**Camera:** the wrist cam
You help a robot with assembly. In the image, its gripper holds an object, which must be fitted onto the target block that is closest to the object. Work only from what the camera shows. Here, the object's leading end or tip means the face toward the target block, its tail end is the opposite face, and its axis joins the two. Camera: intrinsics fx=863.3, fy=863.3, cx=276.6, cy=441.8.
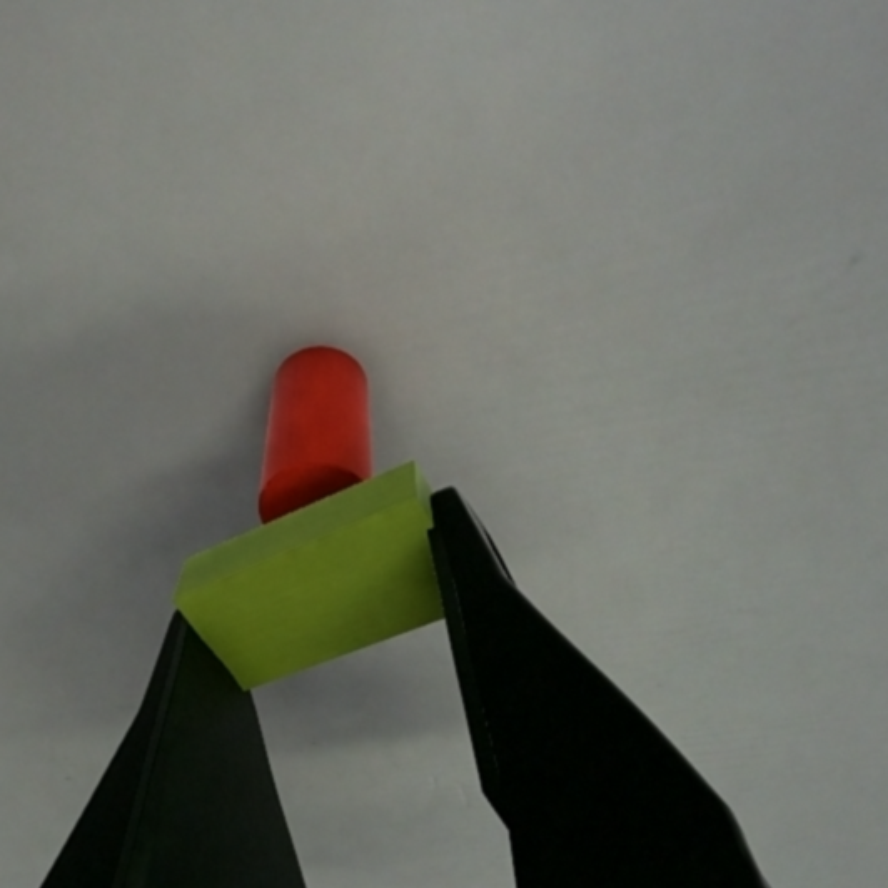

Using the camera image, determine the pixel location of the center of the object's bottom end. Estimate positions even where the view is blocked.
(326, 560)

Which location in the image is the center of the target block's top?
(316, 510)

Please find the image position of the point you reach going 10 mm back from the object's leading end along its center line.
(323, 592)

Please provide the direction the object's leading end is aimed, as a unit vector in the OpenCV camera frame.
[0.11, -0.48, 0.87]

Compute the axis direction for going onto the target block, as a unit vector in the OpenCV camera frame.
[0.06, -0.56, 0.83]

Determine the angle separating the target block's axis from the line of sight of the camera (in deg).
38.7°

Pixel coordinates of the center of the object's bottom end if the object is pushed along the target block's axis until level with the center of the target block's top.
(327, 509)

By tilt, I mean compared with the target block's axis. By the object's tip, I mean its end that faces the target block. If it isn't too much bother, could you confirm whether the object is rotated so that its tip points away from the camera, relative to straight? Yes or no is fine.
Yes

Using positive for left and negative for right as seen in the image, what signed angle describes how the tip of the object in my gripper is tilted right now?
-3.2°

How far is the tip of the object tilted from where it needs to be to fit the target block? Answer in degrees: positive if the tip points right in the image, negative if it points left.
+3.2°

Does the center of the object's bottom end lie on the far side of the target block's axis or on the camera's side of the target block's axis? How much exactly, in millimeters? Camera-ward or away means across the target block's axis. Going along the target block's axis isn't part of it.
camera's side, 0.4 mm
